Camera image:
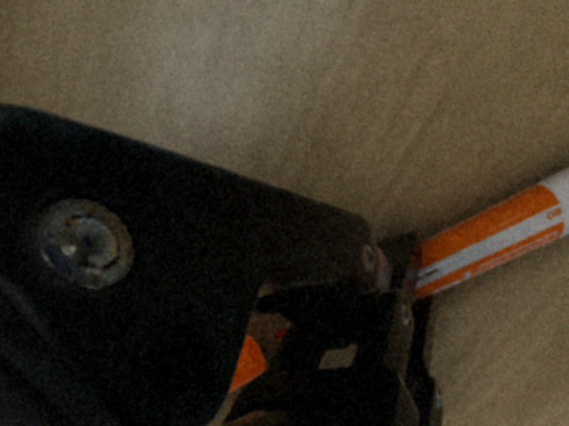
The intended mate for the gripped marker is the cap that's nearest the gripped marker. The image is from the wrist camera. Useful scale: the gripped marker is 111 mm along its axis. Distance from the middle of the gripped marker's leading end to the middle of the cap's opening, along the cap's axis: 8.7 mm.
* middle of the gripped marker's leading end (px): (275, 338)
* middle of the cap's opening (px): (255, 353)
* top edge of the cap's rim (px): (247, 337)
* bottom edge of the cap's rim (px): (263, 369)
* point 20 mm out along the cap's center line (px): (304, 330)
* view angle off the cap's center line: 72°
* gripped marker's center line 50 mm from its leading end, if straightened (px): (406, 276)
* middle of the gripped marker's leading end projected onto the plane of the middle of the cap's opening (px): (255, 348)

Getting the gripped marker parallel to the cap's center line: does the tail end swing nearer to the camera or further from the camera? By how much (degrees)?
further, 1°

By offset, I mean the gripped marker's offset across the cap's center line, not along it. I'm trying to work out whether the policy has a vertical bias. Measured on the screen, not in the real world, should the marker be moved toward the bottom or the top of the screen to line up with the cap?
Bottom

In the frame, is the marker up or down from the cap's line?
It's up from the line in the frame.
